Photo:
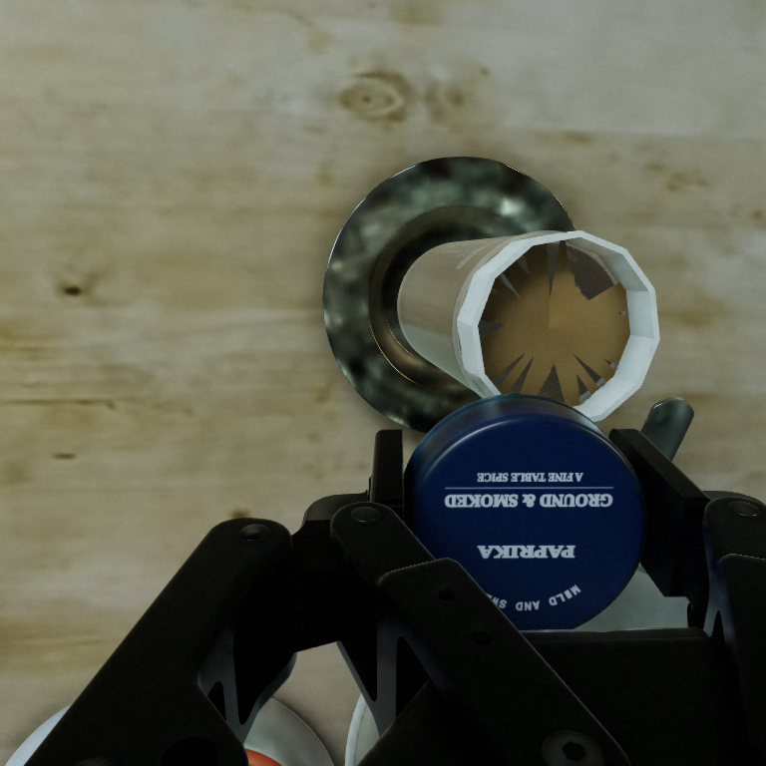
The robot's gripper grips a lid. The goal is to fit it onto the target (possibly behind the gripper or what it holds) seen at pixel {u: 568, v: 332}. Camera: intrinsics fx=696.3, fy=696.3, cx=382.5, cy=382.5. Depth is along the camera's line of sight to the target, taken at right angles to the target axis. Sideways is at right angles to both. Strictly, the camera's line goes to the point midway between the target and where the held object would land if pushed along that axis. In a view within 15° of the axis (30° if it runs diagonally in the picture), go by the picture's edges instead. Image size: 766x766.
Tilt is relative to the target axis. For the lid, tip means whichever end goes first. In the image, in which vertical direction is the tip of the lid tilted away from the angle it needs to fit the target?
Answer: Up
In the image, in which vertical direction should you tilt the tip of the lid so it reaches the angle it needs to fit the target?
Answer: Down
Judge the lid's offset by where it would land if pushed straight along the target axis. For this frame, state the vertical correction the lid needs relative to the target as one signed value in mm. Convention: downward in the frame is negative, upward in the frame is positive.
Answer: +40.2 mm
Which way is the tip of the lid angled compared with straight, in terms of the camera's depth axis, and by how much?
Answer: Away from the camera, 6°
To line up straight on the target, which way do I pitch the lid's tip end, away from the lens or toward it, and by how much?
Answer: Toward the lens, 6°
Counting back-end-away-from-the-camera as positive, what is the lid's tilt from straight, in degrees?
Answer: -6 degrees
